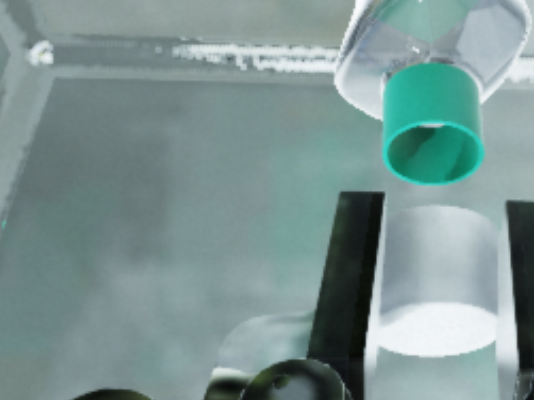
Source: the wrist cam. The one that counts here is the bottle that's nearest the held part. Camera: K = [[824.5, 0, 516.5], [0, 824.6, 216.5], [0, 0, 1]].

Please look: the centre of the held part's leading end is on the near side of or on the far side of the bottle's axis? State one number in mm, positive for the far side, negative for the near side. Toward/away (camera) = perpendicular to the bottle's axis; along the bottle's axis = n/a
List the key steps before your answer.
Leading end at (434, 239), bottle at (433, 154)
Gap along the axis ≈ 22.0 mm
Pushed straight on, it lands at (431, 145)
Its miss has a component of 9.4 px to the near side
Scale that way ≈ 3.27 px/mm
Offset = 9.4 / 3.27 = 2.9 mm
So: -2.9
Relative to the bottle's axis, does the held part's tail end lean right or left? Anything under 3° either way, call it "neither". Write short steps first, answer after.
Leading end at (434, 239)
10 mm back along its center line: (435, 289)
If it were straight, that would be at (436, 287)
The difference has a component of 1.0 px left
At about 5.79 px/mm, that's 1.0 / 5.79 = 0.2 mm
Its tail end leans asin(0.2 / 10) = 1° that way, so its leading end points right
So: neither
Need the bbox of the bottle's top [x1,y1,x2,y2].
[383, 121, 483, 185]
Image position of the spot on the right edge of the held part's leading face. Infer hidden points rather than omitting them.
(499, 237)
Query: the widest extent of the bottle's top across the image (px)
101
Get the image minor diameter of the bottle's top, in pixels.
65
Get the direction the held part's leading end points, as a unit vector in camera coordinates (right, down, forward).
[-0.06, -0.86, 0.51]
